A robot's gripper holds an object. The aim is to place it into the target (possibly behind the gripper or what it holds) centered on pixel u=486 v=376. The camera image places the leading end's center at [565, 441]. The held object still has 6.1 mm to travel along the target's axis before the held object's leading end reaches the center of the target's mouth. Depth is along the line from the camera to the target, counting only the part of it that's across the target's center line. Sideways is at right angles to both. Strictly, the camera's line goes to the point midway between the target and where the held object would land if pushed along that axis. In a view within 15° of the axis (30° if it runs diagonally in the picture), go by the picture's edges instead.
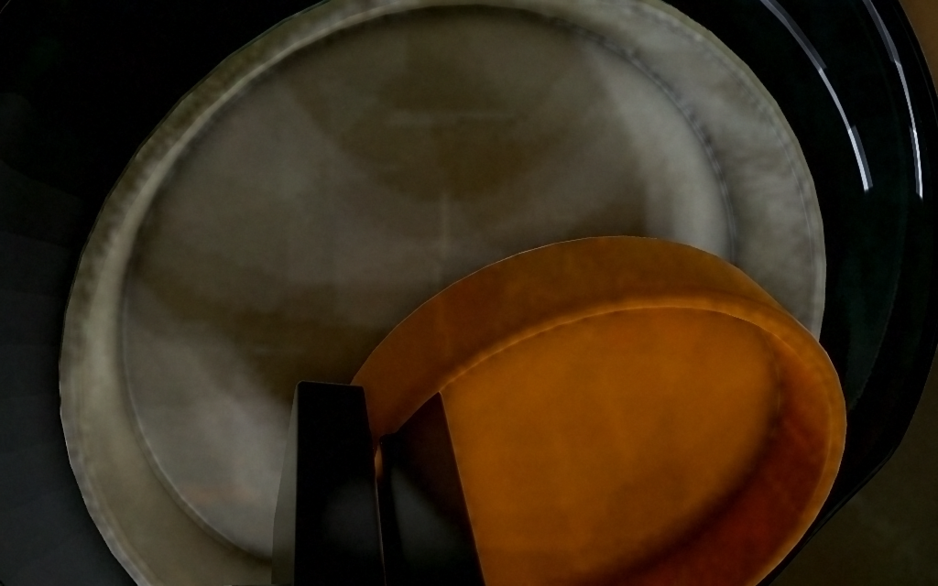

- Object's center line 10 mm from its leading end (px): [593, 501]
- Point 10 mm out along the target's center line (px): [513, 418]
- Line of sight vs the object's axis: 47 degrees
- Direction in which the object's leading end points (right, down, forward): [-0.23, -0.56, 0.80]
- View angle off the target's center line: 33 degrees
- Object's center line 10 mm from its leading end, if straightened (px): [598, 487]
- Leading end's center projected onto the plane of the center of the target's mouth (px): [547, 415]
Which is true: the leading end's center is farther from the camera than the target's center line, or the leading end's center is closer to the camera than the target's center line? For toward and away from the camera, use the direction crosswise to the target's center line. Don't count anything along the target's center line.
Farther
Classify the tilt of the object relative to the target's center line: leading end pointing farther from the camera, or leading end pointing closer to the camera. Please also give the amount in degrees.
8 degrees closer
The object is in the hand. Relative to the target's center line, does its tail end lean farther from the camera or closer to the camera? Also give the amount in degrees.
8 degrees farther
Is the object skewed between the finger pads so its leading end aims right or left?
Left
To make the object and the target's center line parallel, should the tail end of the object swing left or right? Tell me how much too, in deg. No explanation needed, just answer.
8 degrees right
